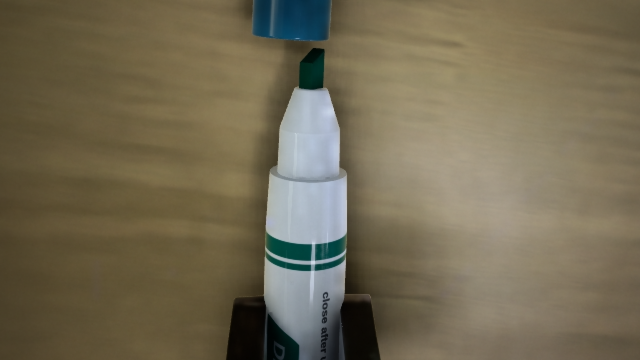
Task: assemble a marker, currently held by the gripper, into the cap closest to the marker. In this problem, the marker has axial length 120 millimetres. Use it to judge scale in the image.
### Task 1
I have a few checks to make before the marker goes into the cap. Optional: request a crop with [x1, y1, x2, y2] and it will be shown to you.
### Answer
[240, 0, 440, 200]
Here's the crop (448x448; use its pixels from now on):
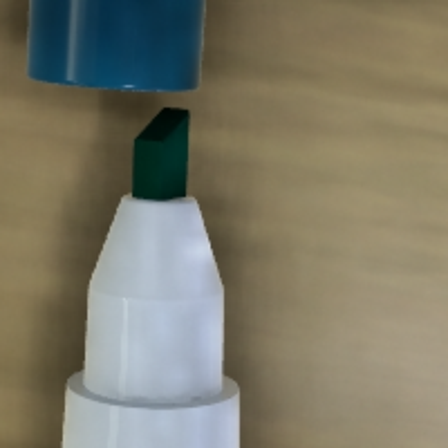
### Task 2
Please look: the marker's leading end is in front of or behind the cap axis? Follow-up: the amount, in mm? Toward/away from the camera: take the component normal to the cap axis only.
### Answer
Unclear from this view: somewhere between 8 mm in front and 5 mm behind. I'd look again from closer, or from another side.
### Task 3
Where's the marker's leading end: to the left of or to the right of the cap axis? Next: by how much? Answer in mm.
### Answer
Right, 5 mm
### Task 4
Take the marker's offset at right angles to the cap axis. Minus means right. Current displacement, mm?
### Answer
-5 mm
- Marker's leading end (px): (167, 108)
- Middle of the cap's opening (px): (113, 84)
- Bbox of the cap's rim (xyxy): [36, 77, 189, 91]
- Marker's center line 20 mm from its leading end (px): (160, 334)
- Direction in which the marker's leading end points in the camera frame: [0.04, -0.96, -0.28]
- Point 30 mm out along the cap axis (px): (95, 422)
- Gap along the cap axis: 2 mm
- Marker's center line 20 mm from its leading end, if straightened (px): (153, 333)
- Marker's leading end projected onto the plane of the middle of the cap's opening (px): (169, 87)
